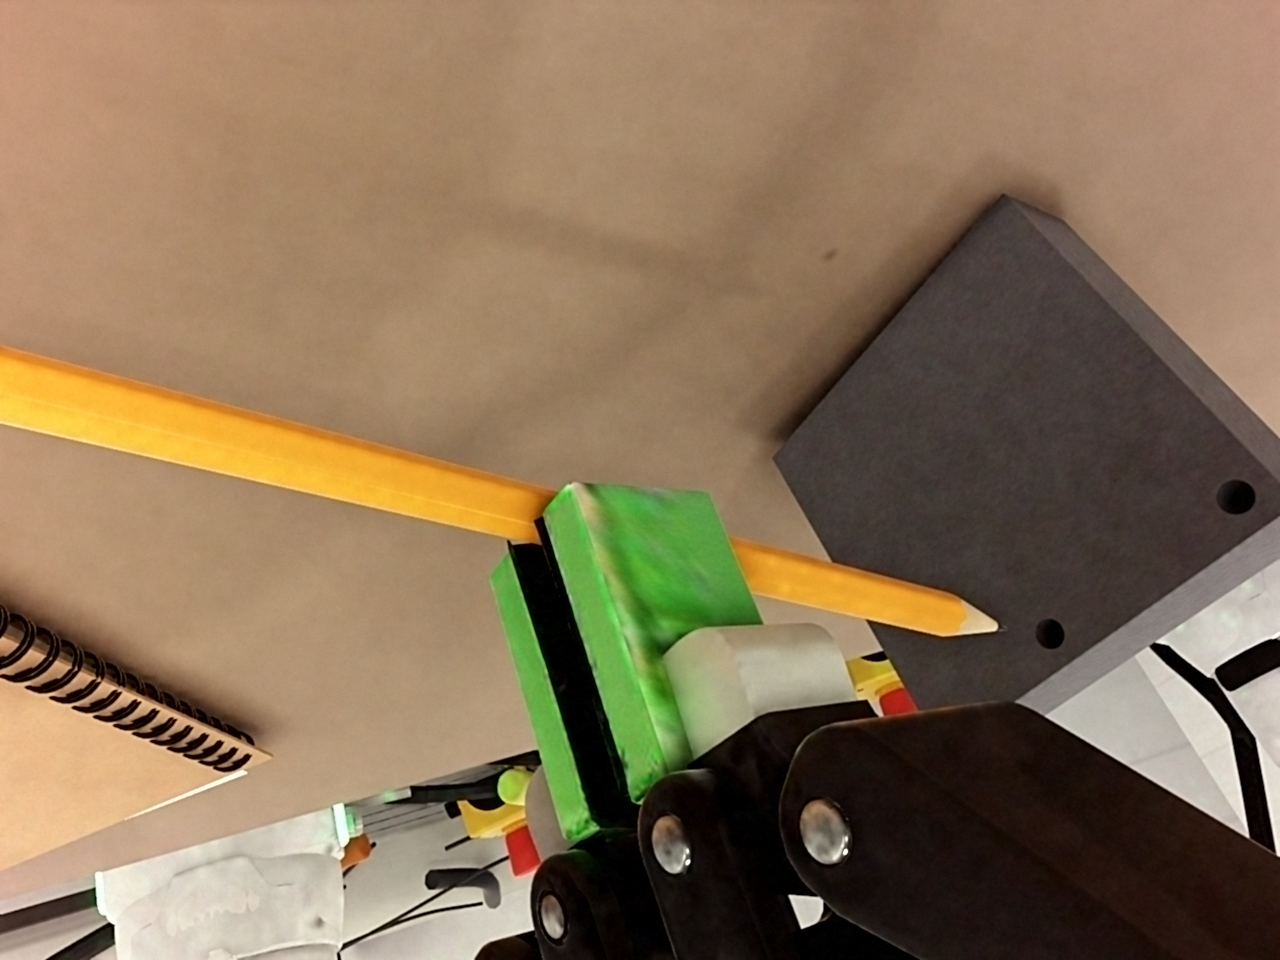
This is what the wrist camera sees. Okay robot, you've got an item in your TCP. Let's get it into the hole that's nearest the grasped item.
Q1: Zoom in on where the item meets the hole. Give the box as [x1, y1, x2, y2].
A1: [820, 430, 1130, 740]
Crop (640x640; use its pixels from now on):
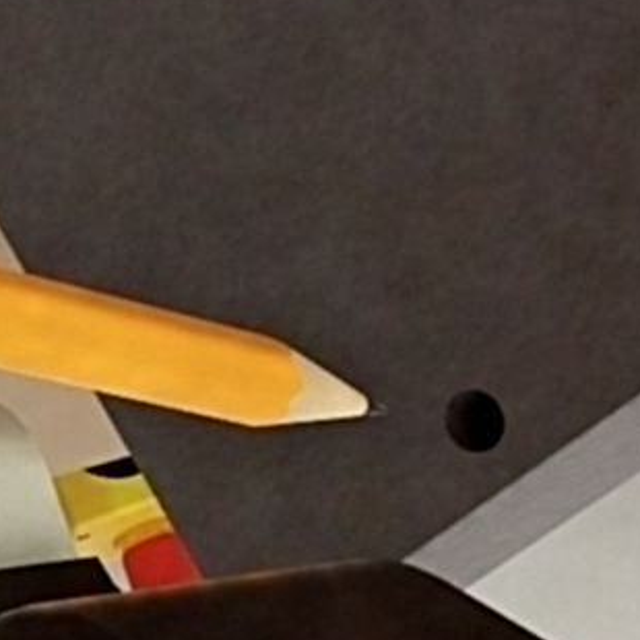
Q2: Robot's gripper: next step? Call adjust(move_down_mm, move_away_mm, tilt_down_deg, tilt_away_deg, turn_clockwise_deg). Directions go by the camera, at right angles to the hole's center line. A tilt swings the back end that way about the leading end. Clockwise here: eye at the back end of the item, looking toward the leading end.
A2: adjust(1.3, 4.1, 11, -5, 0)
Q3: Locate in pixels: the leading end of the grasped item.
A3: [388, 412]
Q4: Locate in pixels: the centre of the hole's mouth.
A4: [474, 421]
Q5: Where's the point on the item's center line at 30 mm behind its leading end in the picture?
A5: [143, 352]
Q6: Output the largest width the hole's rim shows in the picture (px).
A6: 65 px
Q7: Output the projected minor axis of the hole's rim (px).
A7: 58 px
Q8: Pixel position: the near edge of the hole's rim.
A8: [504, 419]
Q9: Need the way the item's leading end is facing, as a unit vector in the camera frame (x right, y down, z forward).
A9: [0.84, 0.24, 0.49]
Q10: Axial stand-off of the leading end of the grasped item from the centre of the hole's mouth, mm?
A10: 21 mm
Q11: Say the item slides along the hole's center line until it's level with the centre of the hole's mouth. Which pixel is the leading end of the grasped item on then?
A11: [513, 404]
